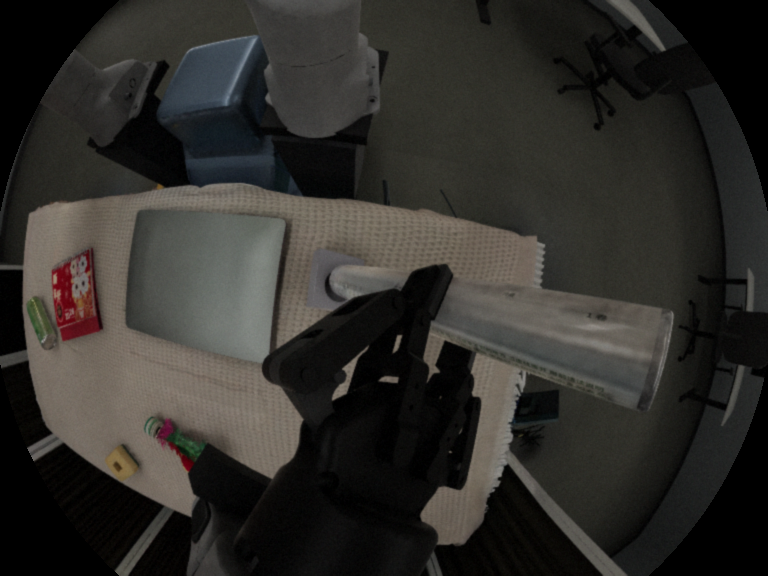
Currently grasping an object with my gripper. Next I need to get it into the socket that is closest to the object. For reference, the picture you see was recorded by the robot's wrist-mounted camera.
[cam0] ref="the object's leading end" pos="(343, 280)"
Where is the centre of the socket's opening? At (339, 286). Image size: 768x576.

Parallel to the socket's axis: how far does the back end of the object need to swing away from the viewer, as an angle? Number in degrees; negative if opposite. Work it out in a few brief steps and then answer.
Leading end at (343, 280)
50 mm back along its center line: (361, 284)
If it were straight, that would be at (365, 273)
The difference has a component of 6.7 px toward the viewer
At about 0.83 px/mm, that's 6.7 / 0.83 = 8.1 mm
Its back end leans asin(8.1 / 50) = 9° that way, so its leading end points away from the viewer
Answer: +9
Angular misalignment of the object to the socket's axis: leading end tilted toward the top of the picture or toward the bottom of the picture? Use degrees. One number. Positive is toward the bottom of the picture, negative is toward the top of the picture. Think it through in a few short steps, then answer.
Leading end at (343, 280)
50 mm back along its center line: (361, 284)
If it were straight, that would be at (365, 273)
The difference has a component of 9.4 px toward the bottom of the picture
At about 0.98 px/mm, that's 9.4 / 0.98 = 9.6 mm
Its back end leans asin(9.6 / 50) = 11° that way, so its leading end points toward the top of the picture
Answer: -11
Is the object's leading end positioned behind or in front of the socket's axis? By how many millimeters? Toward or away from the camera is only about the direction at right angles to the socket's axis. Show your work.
Leading end at (343, 280), socket at (339, 286)
Gap along the axis ≈ 8.4 mm
Pushed straight in, it lands at (340, 281)
Its miss has a component of 2.7 px away from the viewer
Scale that way ≈ 0.73 px/mm
Offset = 2.7 / 0.73 = 3.7 mm
Answer: Behind, 3.7 mm
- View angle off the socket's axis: 27°
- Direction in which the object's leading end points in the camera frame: [-0.49, -0.12, 0.87]
